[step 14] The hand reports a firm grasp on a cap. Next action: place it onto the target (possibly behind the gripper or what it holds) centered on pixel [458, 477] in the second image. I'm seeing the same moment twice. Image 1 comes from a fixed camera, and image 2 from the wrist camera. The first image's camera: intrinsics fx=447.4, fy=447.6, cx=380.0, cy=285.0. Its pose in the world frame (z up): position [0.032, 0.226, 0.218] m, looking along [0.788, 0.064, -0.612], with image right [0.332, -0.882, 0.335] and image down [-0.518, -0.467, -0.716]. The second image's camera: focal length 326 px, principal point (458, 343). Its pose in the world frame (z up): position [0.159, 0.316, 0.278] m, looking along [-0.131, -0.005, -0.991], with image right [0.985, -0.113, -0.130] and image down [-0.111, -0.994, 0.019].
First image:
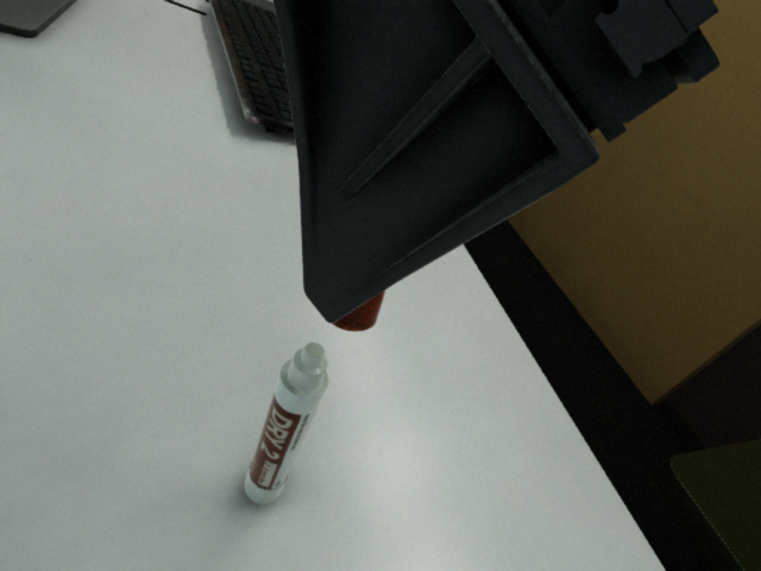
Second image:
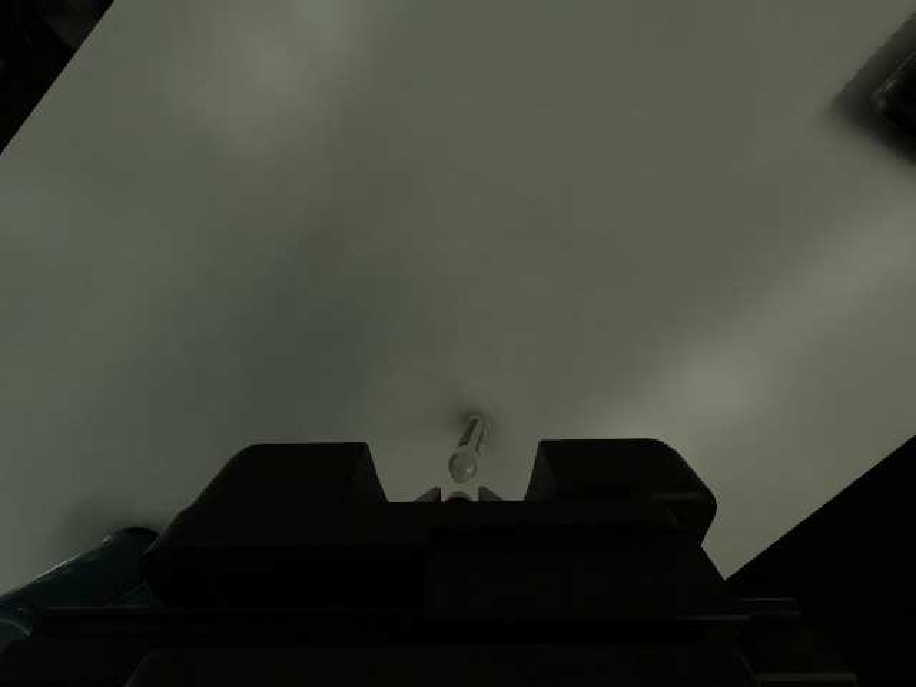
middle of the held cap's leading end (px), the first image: (352, 316)
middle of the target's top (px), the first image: (315, 349)
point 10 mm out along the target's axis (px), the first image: (323, 329)
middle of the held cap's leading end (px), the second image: (459, 507)
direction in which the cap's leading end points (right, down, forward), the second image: [0.07, 0.21, 0.98]
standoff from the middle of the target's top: 18.6 mm
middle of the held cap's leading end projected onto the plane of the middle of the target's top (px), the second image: (464, 489)
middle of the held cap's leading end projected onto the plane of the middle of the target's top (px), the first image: (335, 355)
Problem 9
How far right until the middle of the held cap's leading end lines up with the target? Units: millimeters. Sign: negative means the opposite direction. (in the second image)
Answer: -4.2
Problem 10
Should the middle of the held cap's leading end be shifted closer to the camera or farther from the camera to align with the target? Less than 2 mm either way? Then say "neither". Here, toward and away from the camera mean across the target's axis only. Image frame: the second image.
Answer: closer
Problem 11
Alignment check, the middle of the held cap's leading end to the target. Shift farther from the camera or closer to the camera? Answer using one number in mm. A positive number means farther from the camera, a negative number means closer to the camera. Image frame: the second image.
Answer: -5.2
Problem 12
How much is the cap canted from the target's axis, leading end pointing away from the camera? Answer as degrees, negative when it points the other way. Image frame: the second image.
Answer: 14
